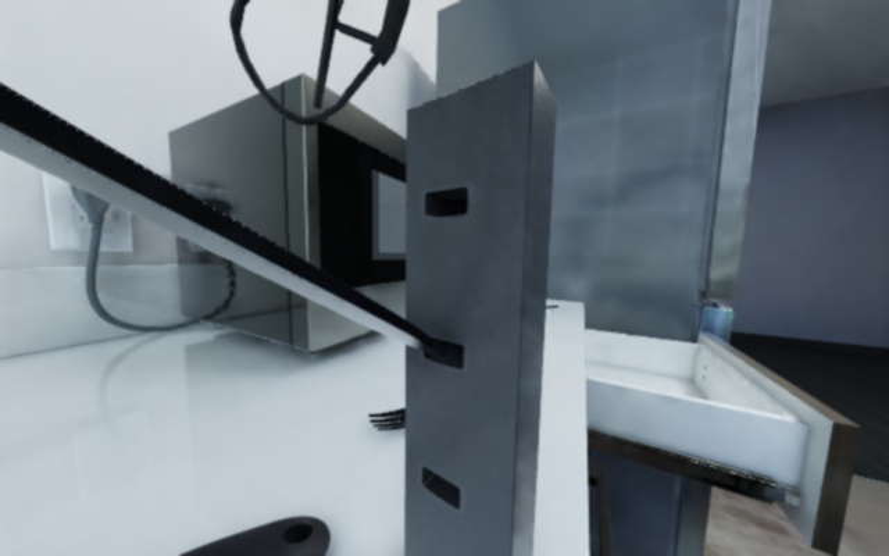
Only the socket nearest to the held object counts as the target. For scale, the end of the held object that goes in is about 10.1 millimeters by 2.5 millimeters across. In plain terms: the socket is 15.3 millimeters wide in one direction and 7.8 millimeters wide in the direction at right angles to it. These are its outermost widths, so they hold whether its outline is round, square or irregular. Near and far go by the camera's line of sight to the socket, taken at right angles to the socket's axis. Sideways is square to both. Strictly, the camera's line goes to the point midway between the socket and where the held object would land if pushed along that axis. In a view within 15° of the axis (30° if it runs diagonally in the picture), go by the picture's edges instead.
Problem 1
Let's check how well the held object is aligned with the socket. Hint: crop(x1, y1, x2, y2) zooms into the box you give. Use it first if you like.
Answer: crop(310, 270, 500, 460)
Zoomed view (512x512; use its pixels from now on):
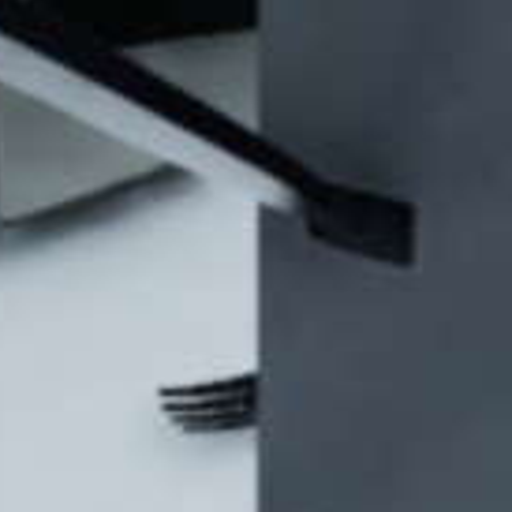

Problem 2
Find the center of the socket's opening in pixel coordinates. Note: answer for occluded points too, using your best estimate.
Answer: (357, 222)

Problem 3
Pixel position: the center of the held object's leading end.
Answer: (350, 224)

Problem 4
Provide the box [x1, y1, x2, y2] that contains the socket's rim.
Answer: [306, 177, 414, 272]

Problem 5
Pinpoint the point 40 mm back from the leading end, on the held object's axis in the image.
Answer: (108, 96)

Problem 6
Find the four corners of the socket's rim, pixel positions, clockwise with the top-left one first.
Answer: (307, 177), (414, 204), (412, 272), (306, 239)

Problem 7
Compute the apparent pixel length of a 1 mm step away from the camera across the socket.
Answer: 6.6

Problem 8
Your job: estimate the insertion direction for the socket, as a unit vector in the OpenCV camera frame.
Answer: [0.58, -0.06, 0.81]

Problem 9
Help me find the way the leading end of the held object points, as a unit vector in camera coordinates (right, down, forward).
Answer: [0.41, 0.45, 0.79]

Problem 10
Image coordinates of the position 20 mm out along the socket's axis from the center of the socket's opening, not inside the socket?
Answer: (233, 284)

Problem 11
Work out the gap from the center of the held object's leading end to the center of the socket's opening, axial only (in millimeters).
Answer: 2 mm

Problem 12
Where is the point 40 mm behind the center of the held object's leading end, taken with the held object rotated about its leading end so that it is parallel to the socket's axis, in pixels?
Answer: (8, 393)

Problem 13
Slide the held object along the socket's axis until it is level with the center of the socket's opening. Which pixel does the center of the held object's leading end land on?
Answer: (358, 220)

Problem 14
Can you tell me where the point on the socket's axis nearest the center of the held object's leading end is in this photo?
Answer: (349, 226)

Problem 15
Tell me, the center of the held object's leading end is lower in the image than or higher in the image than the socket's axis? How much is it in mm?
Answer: 0 mm

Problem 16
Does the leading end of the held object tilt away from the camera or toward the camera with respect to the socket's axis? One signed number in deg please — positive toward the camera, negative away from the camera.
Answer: -23

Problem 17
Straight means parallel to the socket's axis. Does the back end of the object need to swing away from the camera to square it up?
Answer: Yes

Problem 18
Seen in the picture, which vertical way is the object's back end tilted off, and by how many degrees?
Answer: Up, 22°

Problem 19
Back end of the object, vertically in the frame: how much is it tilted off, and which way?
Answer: 22°, up

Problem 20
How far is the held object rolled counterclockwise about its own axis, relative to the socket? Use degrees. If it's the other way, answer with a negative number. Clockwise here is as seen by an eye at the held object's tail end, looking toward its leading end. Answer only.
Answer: 3
